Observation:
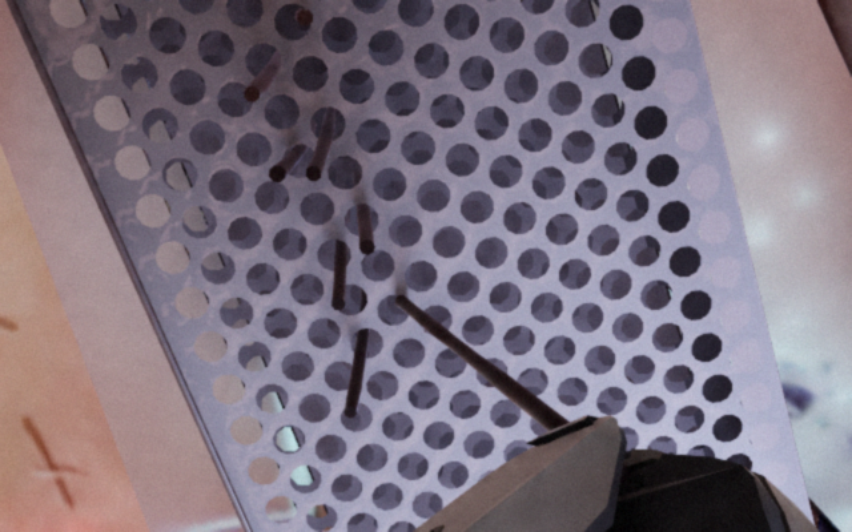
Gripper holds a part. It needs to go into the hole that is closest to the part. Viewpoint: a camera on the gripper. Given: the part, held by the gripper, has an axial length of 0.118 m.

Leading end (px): (401,301)
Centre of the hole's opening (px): (393,310)
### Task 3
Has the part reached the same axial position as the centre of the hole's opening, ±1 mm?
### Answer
Yes
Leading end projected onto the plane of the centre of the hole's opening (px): (401,300)
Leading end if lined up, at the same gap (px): (393,311)
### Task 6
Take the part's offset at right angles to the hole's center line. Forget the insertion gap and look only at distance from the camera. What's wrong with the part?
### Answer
Too close to the camera.
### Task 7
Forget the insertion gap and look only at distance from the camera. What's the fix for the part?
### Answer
Move it away from the camera.
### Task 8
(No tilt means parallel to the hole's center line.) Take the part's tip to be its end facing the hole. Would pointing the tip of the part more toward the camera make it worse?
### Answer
No
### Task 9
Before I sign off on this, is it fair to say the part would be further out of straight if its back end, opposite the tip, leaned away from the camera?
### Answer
No
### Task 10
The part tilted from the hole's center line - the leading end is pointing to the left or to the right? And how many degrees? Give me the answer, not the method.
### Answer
Left, 12°
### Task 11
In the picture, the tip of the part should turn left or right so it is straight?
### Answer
right
